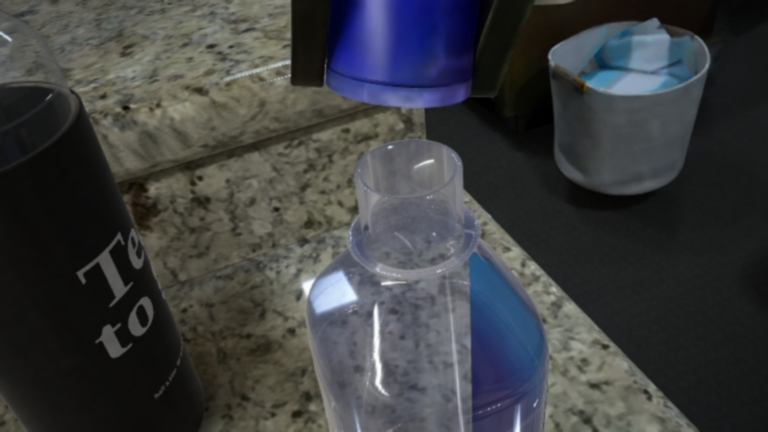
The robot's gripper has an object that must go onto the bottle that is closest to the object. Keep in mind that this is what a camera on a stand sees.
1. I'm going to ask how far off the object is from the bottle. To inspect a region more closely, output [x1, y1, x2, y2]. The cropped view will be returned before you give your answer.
[250, 0, 580, 330]
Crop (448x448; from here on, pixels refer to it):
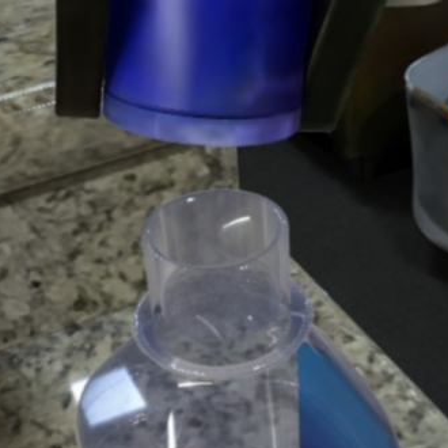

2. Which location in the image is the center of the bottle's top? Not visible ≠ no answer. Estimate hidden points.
(214, 228)

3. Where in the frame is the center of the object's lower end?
(200, 117)

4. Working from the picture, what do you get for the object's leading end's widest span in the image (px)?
197 px

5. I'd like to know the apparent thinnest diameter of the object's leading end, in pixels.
52 px

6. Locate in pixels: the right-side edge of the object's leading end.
(298, 124)

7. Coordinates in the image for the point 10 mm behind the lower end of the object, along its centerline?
(206, 52)

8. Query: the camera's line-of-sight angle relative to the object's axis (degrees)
75°

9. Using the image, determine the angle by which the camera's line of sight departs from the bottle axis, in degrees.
56°

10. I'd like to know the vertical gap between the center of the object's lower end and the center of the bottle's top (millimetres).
20.8 mm

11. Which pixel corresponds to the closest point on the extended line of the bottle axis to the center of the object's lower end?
(204, 118)

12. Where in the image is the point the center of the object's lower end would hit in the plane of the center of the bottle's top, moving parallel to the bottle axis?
(210, 227)

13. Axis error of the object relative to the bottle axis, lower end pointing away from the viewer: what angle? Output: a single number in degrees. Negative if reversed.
-12

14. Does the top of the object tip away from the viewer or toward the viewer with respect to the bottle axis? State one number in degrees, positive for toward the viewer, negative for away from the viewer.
-12
